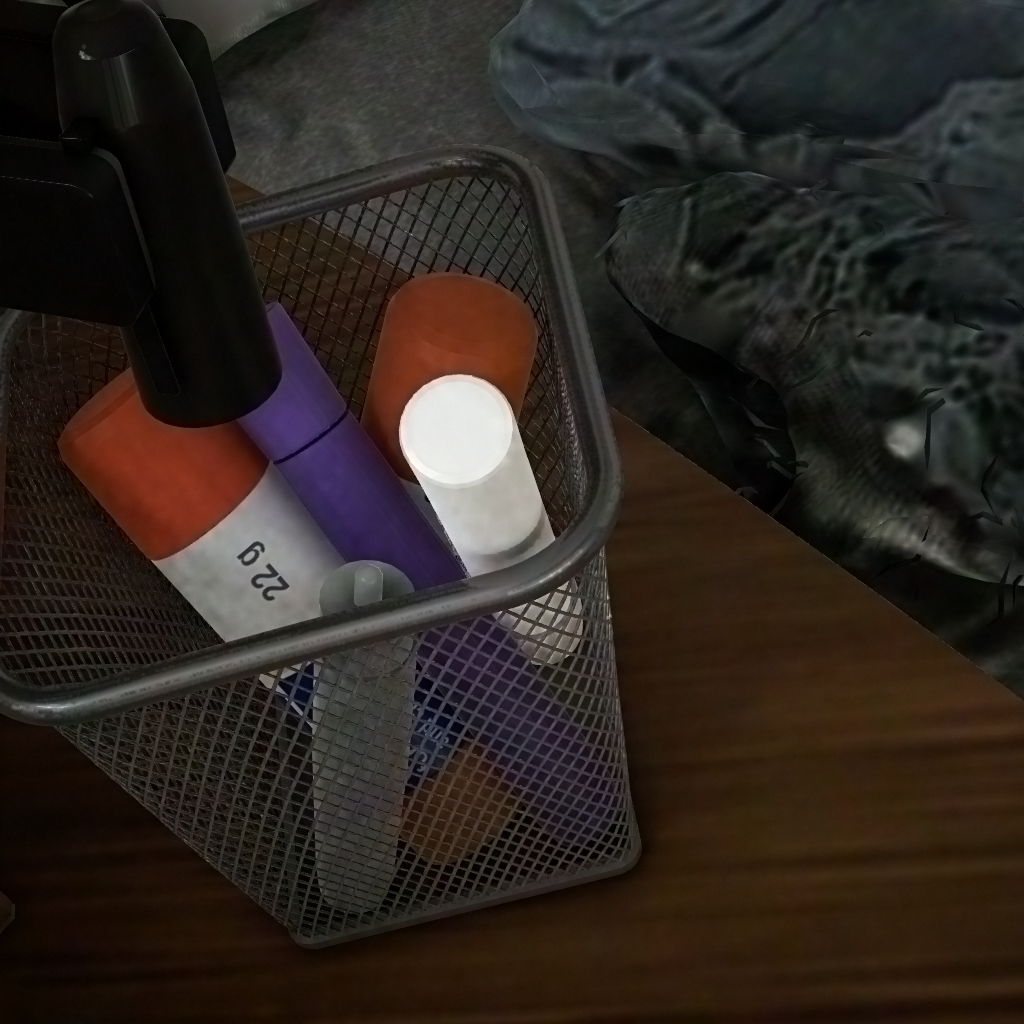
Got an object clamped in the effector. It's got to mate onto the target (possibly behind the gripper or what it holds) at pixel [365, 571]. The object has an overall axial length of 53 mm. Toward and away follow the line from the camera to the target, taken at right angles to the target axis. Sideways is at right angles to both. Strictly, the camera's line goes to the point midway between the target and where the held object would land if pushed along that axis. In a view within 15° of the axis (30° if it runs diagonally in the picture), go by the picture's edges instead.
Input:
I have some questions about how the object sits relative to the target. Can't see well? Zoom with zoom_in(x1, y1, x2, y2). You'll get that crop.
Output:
zoom_in(0, 170, 500, 670)
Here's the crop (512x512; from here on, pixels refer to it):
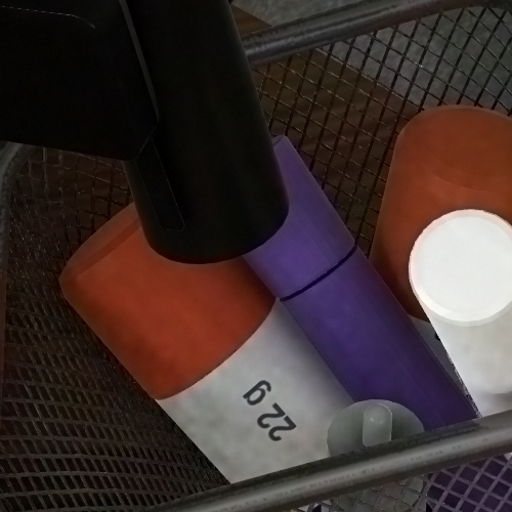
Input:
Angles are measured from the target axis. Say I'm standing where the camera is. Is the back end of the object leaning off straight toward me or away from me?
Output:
Away
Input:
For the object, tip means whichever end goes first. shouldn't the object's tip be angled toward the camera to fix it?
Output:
no
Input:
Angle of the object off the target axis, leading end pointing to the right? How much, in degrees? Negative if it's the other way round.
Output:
-8.7
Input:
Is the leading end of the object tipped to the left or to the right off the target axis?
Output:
left
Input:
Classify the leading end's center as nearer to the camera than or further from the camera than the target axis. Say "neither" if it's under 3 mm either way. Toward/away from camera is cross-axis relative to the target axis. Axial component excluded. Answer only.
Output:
further
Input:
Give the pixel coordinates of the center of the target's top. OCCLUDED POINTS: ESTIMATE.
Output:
[373, 410]
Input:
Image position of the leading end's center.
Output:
[217, 217]
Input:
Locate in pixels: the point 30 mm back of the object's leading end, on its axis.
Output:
[155, 14]
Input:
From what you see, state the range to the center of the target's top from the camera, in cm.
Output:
26.1 cm
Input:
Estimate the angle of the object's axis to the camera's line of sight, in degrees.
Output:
53.5 degrees
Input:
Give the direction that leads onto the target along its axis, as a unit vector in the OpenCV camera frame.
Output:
[0.25, 0.64, 0.73]
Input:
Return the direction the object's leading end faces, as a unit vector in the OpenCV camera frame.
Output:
[0.13, 0.72, 0.68]
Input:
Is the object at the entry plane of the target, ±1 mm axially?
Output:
no
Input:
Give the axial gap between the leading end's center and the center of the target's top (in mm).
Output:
40.1 mm
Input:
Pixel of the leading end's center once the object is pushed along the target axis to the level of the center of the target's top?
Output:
[321, 412]
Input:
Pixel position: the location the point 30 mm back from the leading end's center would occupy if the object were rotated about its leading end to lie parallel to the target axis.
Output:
[120, 35]
